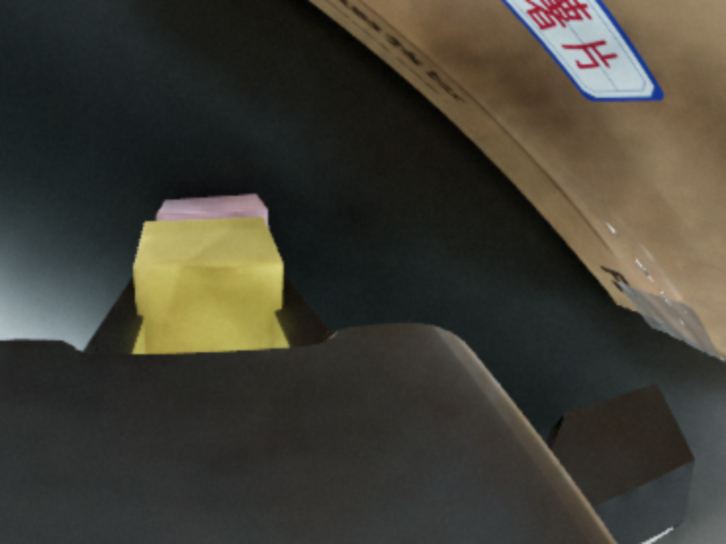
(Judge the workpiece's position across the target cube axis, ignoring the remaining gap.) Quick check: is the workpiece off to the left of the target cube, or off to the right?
It's off to the left.

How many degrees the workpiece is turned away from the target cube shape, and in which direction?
2° clockwise

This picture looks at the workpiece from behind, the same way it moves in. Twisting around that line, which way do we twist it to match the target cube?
Counterclockwise.

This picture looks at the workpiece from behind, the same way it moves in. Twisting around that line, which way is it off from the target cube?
Clockwise.

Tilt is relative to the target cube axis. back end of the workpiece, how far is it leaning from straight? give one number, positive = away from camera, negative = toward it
+8°

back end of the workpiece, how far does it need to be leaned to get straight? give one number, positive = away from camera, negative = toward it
-8°

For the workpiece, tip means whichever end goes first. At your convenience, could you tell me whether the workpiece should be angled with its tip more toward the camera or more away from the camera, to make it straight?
Away
